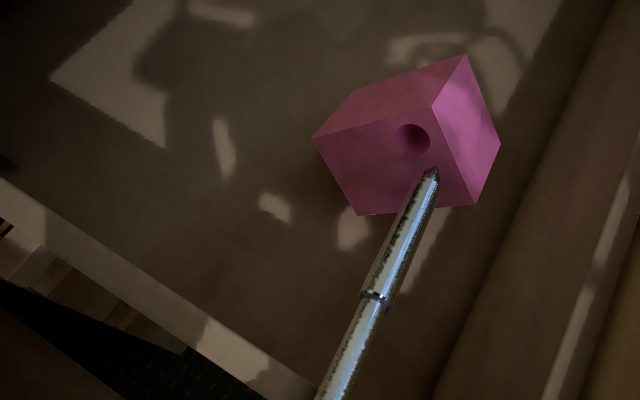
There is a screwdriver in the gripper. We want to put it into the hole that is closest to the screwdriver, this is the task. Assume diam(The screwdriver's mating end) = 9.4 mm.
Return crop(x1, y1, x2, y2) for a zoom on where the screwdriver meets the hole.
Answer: crop(340, 80, 510, 250)
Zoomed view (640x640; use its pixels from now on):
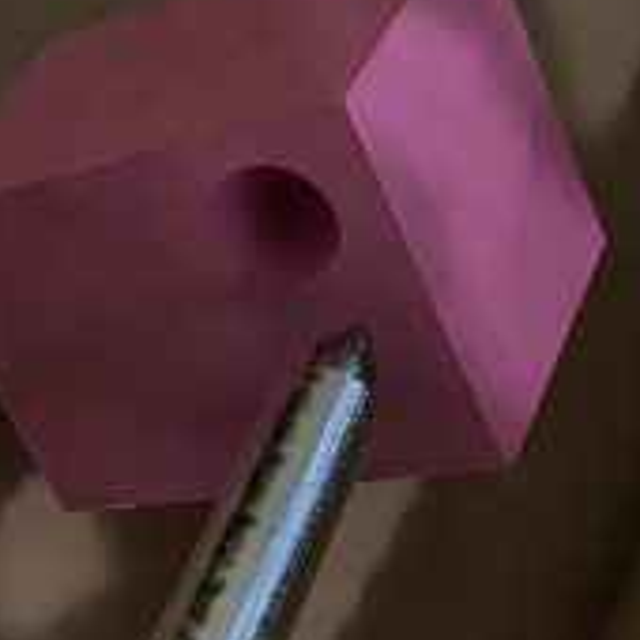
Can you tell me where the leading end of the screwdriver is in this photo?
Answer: (364, 324)
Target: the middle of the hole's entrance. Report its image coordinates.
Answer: (273, 225)
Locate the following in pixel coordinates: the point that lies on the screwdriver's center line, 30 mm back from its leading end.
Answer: (257, 559)
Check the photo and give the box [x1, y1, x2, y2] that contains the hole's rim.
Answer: [208, 165, 340, 282]
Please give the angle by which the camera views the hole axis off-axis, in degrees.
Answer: 39°
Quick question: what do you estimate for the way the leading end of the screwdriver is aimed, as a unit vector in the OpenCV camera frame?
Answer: [0.44, -0.66, 0.60]
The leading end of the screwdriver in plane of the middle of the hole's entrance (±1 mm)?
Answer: No
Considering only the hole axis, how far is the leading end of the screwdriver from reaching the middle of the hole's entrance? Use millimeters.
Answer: 3.9 mm
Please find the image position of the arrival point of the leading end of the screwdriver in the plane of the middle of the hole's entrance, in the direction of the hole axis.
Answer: (377, 300)
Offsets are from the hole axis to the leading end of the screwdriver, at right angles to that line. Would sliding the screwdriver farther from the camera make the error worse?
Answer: Yes
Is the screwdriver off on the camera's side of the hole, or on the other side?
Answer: the other side
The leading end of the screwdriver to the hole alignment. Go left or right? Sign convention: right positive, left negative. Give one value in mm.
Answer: -11.6
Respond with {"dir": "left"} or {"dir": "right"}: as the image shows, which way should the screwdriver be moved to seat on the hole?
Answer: {"dir": "left"}
